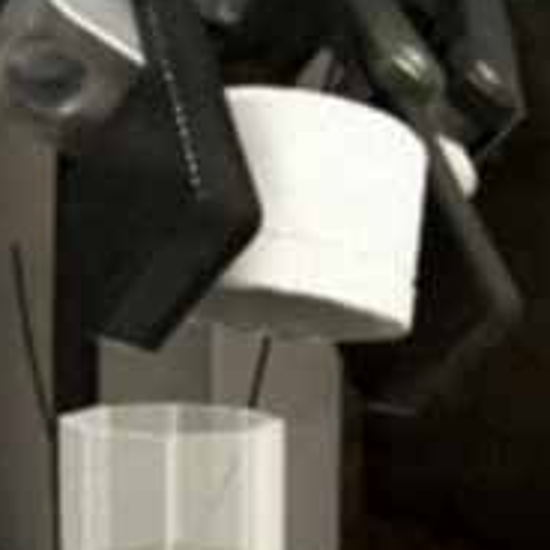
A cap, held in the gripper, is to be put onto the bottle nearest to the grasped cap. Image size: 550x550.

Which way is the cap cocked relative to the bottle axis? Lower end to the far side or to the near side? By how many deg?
11° to the near side

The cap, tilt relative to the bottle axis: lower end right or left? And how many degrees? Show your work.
Lower end at (266, 318)
20 mm back along its center line: (295, 148)
If it were straight, that would be at (270, 139)
The difference has a component of 26.9 px right
At about 8.82 px/mm, that's 26.9 / 8.82 = 3.0 mm
Its tail end leans asin(3.0 / 20) = 9° that way, so its lower end points left
So: 9° left

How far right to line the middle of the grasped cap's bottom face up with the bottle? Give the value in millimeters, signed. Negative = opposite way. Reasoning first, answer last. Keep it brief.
Lower end at (266, 318), bottle at (170, 419)
Gap along the axis ≈ 12.6 mm
Pushed straight on, it lands at (264, 430)
Its miss has a component of 93.7 px right
Scale that way ≈ 8.67 px/mm
Offset = 93.7 / 8.67 = 10.8 mm
So: -10.8
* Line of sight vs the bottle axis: 82°
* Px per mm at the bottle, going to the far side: 1.3
